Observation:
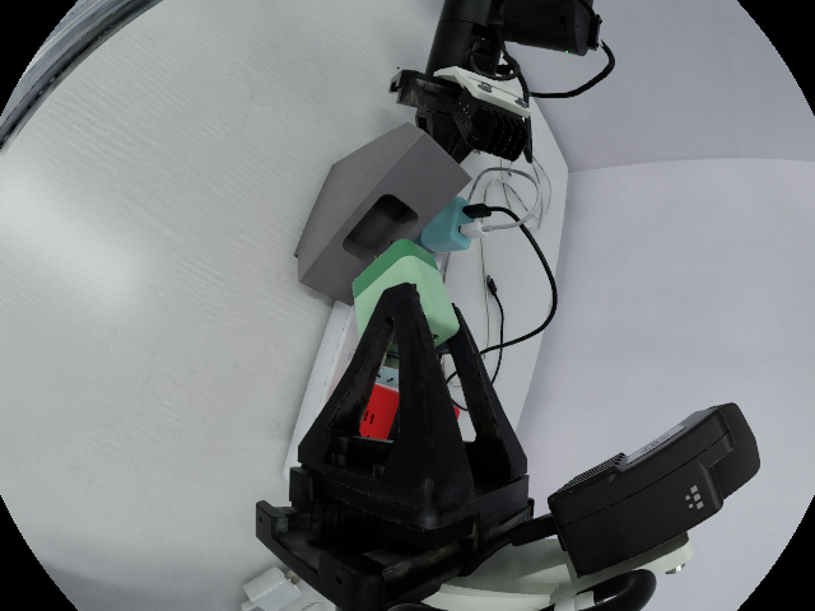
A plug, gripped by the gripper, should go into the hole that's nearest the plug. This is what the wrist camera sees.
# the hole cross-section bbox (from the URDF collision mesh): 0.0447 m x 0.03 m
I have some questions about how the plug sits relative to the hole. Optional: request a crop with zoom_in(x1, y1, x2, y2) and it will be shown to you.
zoom_in(310, 160, 460, 310)
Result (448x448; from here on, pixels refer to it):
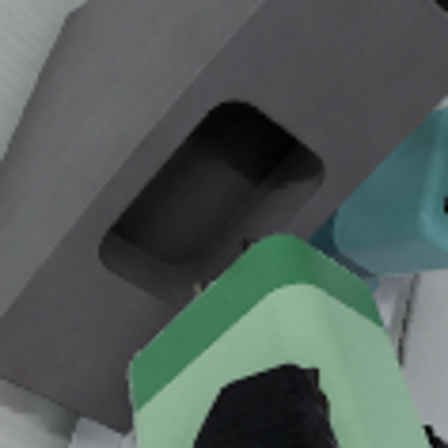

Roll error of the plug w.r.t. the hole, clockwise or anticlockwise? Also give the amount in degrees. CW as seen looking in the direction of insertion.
anticlockwise, 1°

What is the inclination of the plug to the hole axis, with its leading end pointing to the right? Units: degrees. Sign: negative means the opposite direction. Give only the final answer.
6

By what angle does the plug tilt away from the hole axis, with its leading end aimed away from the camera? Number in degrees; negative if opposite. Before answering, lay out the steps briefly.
Leading end at (231, 266)
20 mm back along its center line: (250, 344)
If it were straight, that would be at (258, 329)
The difference has a component of 11.5 px further from the camera
At about 4.62 px/mm, that's 11.5 / 4.62 = 2.5 mm
Its tail end leans asin(2.5 / 20) = 7° that way, so its leading end points nearer to the camera
=> -7
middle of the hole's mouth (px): (212, 212)
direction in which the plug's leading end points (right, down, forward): [-0.21, -0.78, 0.60]
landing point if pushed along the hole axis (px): (208, 212)
